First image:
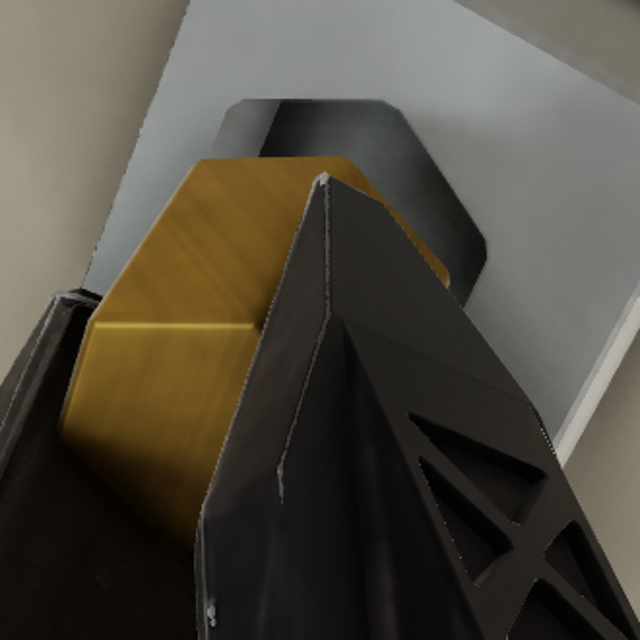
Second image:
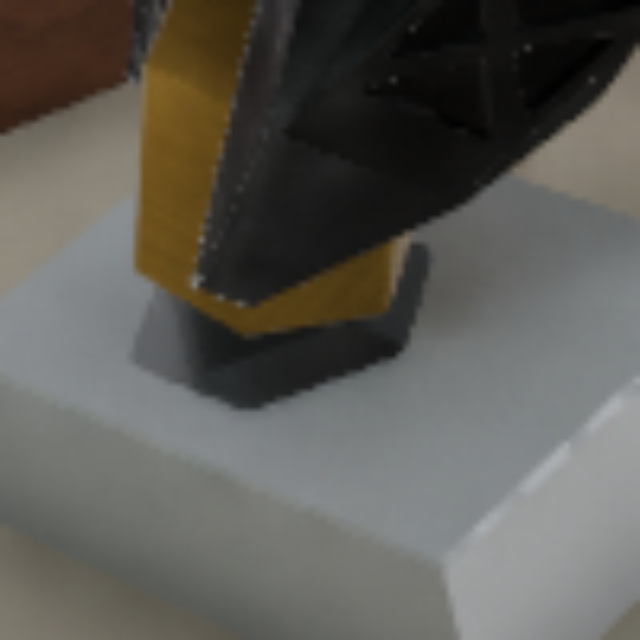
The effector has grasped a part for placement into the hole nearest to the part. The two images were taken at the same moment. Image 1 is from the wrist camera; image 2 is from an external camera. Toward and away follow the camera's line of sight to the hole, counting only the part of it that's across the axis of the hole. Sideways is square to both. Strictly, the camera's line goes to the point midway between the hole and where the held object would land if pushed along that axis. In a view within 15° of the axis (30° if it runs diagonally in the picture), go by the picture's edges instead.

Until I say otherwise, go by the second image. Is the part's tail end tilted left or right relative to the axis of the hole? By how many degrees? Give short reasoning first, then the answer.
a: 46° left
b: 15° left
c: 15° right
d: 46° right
Leading end at (273, 255)
10 mm back along its center line: (281, 149)
If it were straight, that would be at (246, 151)
The difference has a component of 34.0 px right
At about 13.19 px/mm, that's 34.0 / 13.19 = 2.6 mm
Its tail end leans asin(2.6 / 10) = 15° that way, so its leading end points left
Answer: c
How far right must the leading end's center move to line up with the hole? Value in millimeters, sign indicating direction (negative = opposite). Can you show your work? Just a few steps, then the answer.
Leading end at (273, 255), hole at (282, 305)
Gap along the axis ≈ 4.8 mm
Pushed straight in, it lands at (285, 304)
Its miss has a component of 4.1 px right
Scale that way ≈ 12.87 px/mm
Offset = 4.1 / 12.87 = 0.3 mm
Answer: -0.3
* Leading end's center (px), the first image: (304, 269)
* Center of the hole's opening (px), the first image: (329, 243)
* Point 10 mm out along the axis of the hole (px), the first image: (272, 290)
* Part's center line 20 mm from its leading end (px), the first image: (207, 444)
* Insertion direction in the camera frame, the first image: [0.35, -0.34, 0.87]
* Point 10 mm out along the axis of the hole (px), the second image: (255, 203)
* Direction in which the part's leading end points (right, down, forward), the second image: [-0.06, 0.84, 0.54]
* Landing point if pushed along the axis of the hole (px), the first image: (331, 247)
